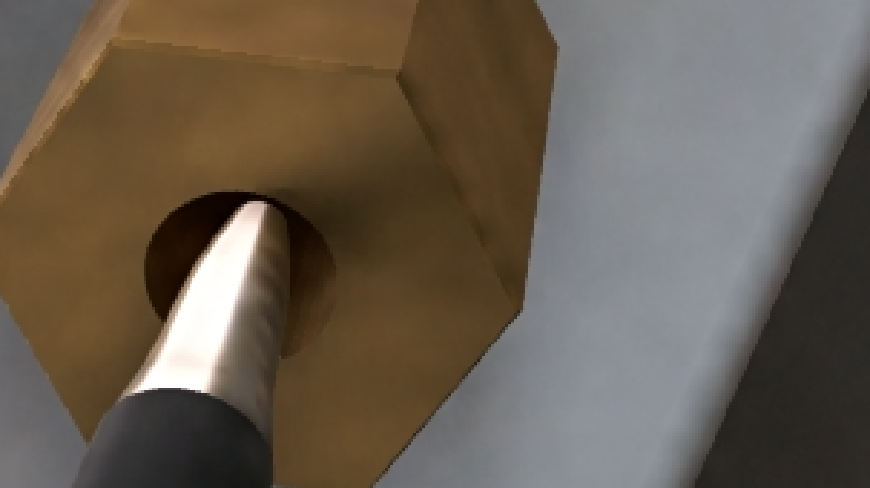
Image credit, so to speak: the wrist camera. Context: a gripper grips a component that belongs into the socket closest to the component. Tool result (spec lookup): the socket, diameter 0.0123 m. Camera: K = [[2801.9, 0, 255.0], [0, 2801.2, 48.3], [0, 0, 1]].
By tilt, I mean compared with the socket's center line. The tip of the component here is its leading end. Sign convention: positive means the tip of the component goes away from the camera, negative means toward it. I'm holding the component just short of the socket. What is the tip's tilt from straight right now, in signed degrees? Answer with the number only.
-6
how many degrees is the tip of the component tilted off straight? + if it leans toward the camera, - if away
+6°
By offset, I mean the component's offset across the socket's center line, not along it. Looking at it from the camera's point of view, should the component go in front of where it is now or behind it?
behind
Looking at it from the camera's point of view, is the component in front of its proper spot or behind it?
front
